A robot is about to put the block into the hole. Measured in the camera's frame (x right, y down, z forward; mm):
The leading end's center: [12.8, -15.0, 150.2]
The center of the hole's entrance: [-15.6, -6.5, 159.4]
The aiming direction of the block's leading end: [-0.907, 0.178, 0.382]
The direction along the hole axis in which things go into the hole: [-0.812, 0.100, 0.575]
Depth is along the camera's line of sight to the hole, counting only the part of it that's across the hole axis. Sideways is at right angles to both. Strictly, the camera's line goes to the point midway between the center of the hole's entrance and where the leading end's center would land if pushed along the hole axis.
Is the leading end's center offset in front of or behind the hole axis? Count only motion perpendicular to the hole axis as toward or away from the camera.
Behind
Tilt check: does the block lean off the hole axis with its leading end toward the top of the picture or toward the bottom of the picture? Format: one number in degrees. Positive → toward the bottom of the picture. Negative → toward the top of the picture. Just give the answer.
3
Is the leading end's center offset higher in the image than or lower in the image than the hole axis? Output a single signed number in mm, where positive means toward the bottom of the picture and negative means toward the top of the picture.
-4
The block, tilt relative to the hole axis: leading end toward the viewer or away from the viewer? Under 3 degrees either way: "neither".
Toward
